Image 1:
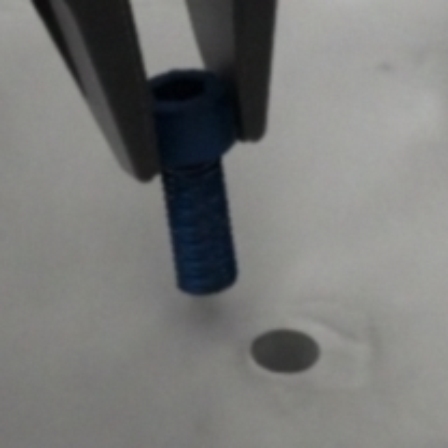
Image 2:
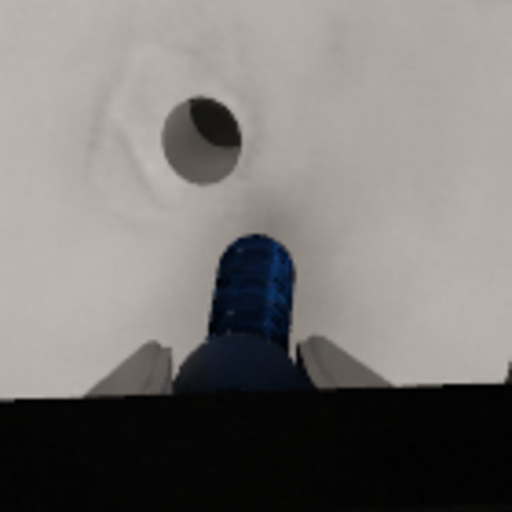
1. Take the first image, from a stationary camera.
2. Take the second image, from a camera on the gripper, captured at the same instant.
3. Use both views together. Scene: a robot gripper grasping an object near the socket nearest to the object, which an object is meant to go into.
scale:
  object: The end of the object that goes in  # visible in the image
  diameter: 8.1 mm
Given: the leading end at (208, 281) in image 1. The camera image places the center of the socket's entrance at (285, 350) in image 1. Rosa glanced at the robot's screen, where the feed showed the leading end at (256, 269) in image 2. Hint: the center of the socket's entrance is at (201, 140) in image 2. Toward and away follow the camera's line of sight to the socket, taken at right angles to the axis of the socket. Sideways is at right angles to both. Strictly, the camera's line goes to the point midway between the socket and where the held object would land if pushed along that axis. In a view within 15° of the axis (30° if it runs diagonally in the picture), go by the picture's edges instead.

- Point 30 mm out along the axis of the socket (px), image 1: (296, 164)
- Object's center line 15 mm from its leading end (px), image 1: (193, 180)
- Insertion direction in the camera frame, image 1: [-0.08, 0.84, 0.53]
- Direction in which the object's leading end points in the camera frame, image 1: [0.09, 0.91, 0.40]
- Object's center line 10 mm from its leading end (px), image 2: (249, 329)
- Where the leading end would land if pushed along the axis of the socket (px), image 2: (264, 253)
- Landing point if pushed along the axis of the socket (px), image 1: (206, 309)
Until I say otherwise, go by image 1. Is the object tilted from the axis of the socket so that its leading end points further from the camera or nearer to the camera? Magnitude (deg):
9 degrees nearer
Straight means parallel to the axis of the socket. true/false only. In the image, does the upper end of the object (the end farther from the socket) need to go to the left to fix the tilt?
false
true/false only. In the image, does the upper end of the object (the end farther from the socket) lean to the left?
true
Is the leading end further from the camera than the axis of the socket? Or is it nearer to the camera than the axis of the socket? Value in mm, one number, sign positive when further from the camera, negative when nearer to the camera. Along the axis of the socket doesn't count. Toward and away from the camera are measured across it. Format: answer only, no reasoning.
7.7
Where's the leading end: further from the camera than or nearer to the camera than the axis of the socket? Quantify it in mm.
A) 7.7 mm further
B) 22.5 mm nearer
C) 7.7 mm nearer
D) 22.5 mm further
A
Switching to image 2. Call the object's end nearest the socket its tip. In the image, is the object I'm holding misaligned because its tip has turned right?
No
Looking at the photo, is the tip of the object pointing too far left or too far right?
It's pointing too far left.
